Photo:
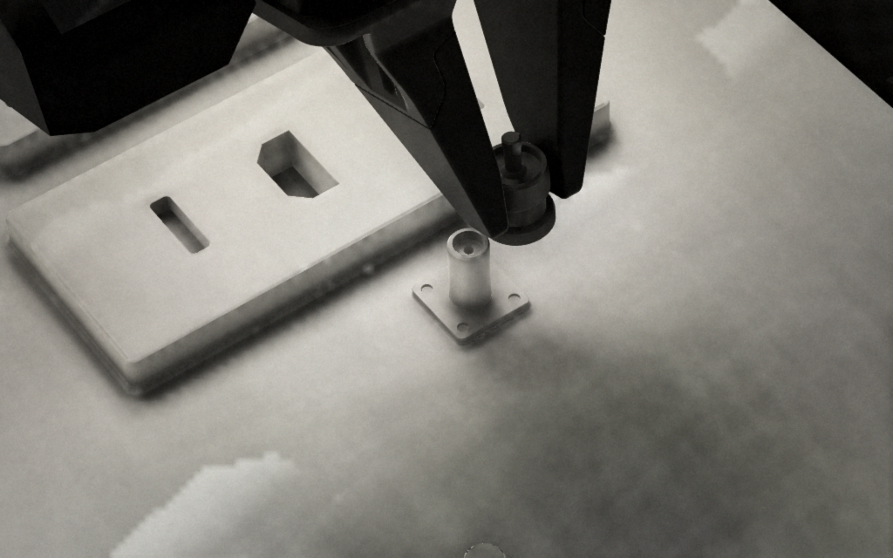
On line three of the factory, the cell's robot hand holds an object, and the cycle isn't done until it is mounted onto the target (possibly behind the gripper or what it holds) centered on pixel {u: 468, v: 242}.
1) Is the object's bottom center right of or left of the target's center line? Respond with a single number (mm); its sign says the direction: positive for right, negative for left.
9.8
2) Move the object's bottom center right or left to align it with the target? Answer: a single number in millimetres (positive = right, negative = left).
-9.8
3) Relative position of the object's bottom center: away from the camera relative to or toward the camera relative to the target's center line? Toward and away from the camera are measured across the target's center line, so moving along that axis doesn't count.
away
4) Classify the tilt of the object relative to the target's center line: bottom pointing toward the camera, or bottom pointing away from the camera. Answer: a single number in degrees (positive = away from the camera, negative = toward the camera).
-3
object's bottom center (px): [517, 220]
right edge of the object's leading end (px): [556, 217]
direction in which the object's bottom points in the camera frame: [0.07, 0.69, 0.72]
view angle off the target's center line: 41 degrees
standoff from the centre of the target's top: 2.6 mm
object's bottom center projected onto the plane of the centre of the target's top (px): [518, 229]
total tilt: 4 degrees
